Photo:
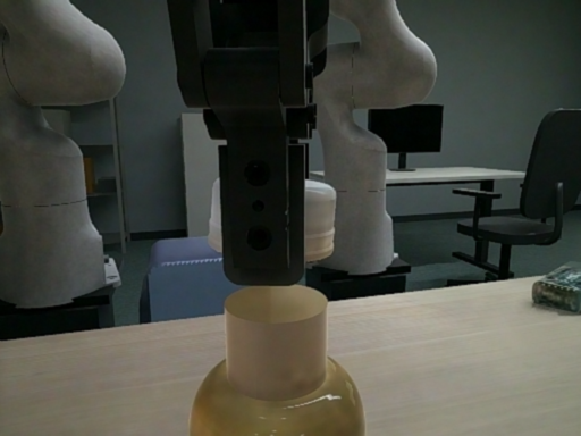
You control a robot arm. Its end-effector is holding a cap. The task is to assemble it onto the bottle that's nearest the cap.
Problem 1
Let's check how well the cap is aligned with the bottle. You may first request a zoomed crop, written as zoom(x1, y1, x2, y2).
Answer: zoom(150, 150, 370, 370)
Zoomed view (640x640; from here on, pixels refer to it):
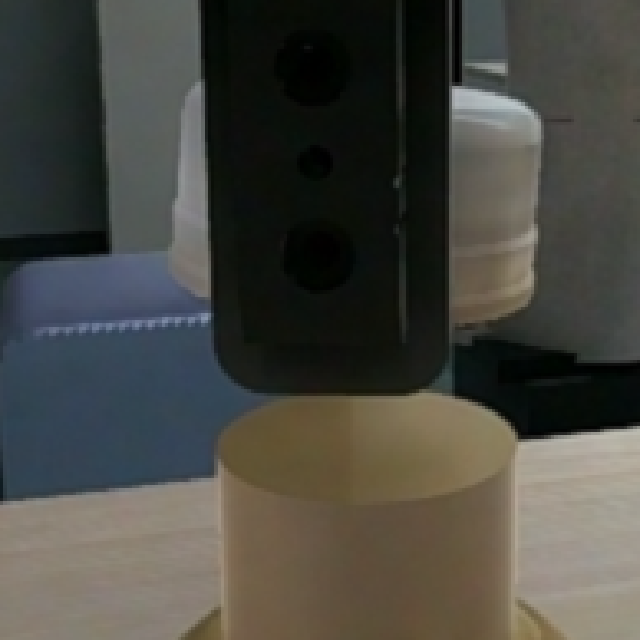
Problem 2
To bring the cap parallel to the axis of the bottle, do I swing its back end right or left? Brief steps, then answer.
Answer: Leading end at (352, 275)
10 mm back along its center line: (358, 189)
If it were straight, that would be at (350, 189)
The difference has a component of 8.0 px right
At about 8.93 px/mm, that's 8.0 / 8.93 = 0.9 mm
Its back end leans asin(0.9 / 10) = 5° that way, so its leading end points left
So: left
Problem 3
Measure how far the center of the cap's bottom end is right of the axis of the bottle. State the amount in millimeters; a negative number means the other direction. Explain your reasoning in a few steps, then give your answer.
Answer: Leading end at (352, 275), bottle at (367, 438)
Gap along the axis ≈ 20.0 mm
Pushed straight on, it lands at (354, 442)
Its miss has a component of 12.7 px left
Scale that way ≈ 8.55 px/mm
Offset = 12.7 / 8.55 = 1.5 mm
So: -1.5
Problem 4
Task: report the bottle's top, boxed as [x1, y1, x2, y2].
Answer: [216, 387, 517, 503]
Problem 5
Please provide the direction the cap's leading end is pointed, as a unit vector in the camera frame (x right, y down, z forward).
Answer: [-0.08, 0.98, 0.18]
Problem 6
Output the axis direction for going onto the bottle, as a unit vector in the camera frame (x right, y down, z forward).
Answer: [0.01, 0.98, 0.19]
